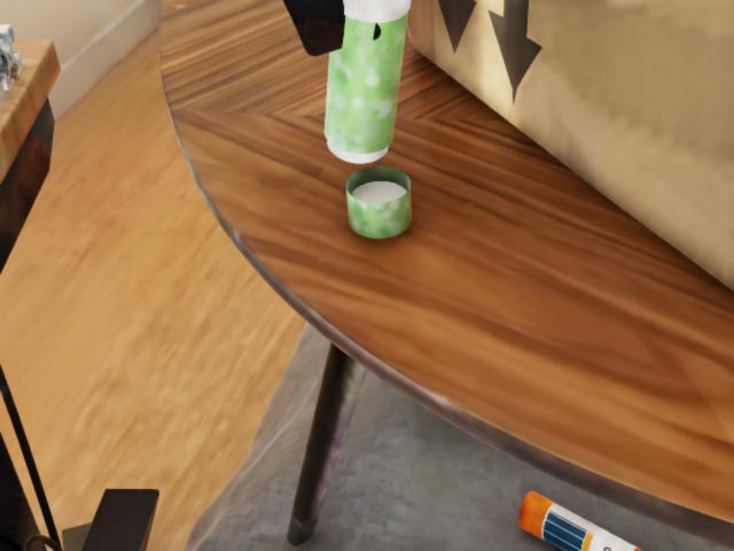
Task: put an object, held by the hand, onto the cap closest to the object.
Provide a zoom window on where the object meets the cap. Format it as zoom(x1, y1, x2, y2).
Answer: zoom(40, 0, 460, 420)
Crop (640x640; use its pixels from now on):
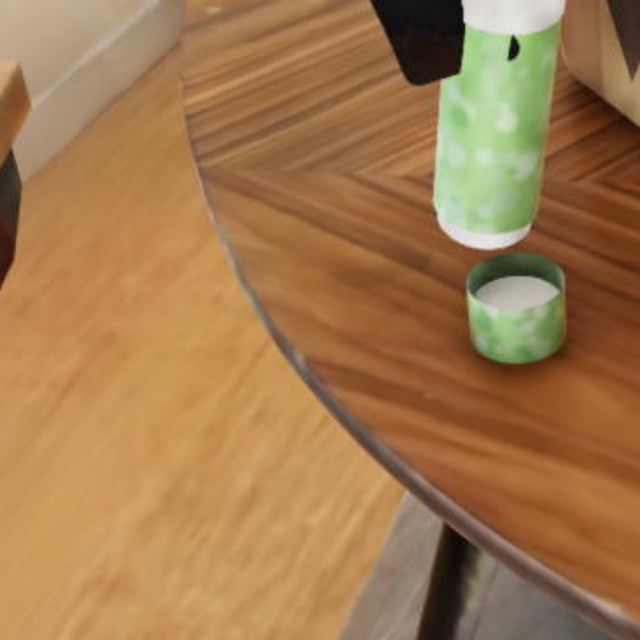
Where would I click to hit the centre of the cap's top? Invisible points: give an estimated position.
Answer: (517, 301)
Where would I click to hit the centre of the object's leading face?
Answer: (483, 225)
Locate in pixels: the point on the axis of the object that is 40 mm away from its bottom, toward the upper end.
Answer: (501, 18)
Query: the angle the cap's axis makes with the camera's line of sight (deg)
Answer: 53°
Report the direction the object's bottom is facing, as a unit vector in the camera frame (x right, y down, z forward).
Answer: [-0.08, 0.73, 0.68]
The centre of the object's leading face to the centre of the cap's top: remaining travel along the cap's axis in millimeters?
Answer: 22 mm
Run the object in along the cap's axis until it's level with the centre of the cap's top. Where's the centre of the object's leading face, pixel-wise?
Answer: (491, 325)
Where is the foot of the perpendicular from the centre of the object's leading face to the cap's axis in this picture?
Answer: (511, 201)
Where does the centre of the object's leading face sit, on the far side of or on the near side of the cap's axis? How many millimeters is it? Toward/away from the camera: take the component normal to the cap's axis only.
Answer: near side, 7 mm
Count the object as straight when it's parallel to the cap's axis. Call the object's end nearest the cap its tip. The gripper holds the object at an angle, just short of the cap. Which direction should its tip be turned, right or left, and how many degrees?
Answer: Right, 7 degrees
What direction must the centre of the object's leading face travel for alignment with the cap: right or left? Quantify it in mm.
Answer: right, 5 mm
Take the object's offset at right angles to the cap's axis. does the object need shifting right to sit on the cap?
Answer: yes
